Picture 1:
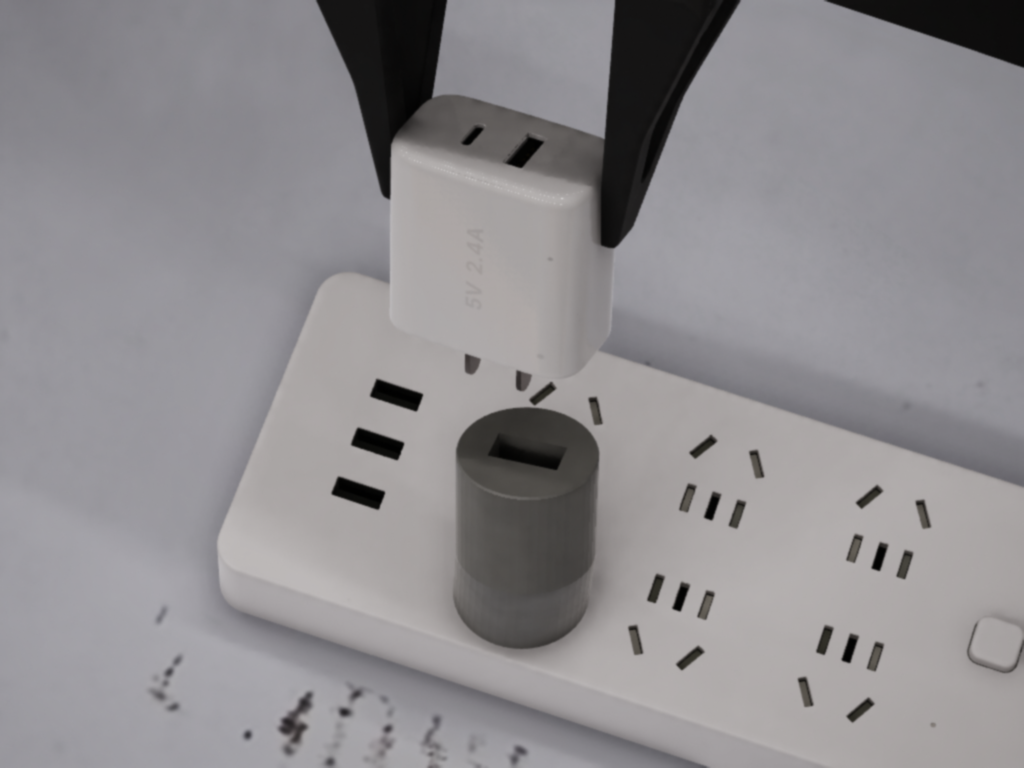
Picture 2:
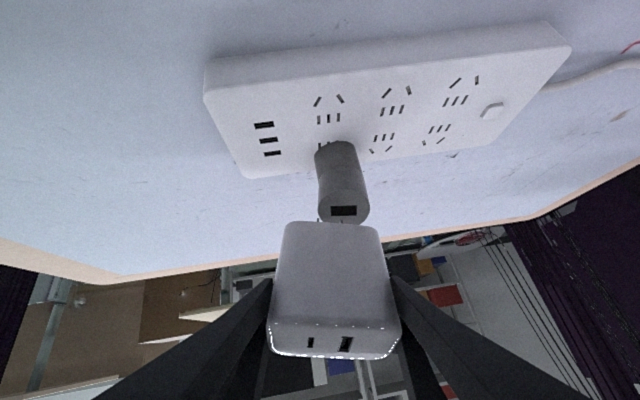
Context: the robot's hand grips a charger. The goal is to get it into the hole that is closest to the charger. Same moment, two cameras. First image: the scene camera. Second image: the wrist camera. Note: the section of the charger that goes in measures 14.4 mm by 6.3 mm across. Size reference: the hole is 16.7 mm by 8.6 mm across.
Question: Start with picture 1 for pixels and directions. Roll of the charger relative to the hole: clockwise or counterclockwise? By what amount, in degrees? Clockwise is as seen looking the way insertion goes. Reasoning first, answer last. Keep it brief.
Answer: Across its leading end, its midline runs from [470, 370] to [526, 389]
Matched to the hole, that would run from [468, 373] to [528, 386]
So it's rolled about 9° clockwise
Answer: clockwise, 9°

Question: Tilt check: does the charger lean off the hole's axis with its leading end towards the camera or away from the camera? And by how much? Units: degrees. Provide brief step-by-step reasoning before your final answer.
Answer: Leading end at [498, 380]
50 mm back along its center line: [503, 204]
If it were straight, that would be at [500, 203]
The difference has a component of 0.2 px towards the camera
At about 2.65 px/mm, that's 0.2 / 2.65 = 0.1 mm
Its back end leans asin(0.1 / 50) = 0° that way
Answer: 0°

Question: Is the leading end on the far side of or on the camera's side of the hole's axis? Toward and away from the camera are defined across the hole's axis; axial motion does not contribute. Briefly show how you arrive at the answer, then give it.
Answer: Picture 1: leading end at [498, 380], hole at [527, 451]
Picture 2: leading end at [329, 220], hole at [343, 210]
Let g be the gap along the axis, d the offset away from picture 1's camera, and s the offset to the right in picture 1
s ≈ -7.0 mm
In picture 1 it looks 16.3 mm out along the axis: 0.77 g + 0.64 d = 16.3
In picture 2 it looks 5.0 mm out along the axis: 0.65 g - 0.74 d - 0.18 s = 5.0
Solving: g = 14.7 mm, d = 7.8 mm
Answer: far side

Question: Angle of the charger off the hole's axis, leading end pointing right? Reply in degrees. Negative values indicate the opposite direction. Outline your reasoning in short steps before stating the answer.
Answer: Leading end at [498, 380]
50 mm back along its center line: [503, 204]
If it were straight, that would be at [500, 203]
The difference has a component of 2.7 px right
At about 4.51 px/mm, that's 2.7 / 4.51 = 0.6 mm
Its back end leans asin(0.6 / 50) = 1° that way, so its leading end points left
Answer: -1

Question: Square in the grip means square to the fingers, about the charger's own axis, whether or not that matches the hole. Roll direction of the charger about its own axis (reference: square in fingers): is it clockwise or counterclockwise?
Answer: clockwise

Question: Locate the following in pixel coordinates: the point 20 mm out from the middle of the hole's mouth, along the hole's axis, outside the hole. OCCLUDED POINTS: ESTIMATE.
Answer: [528, 383]

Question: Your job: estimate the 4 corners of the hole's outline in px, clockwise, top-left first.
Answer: [498, 433], [567, 447], [556, 470], [487, 455]

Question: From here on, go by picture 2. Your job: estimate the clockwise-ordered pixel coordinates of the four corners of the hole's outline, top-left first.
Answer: [330, 205], [357, 205], [356, 215], [330, 216]

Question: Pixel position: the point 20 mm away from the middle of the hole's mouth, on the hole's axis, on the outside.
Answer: [345, 233]

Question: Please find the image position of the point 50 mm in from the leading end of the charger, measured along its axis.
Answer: [331, 302]

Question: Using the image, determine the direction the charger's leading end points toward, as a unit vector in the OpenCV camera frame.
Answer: [0.01, -0.61, 0.79]

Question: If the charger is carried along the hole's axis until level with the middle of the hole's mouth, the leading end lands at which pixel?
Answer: [329, 204]

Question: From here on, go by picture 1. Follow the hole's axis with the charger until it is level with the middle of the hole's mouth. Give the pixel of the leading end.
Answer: [497, 429]

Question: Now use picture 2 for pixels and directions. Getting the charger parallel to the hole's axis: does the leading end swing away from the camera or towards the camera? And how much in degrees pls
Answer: 0°
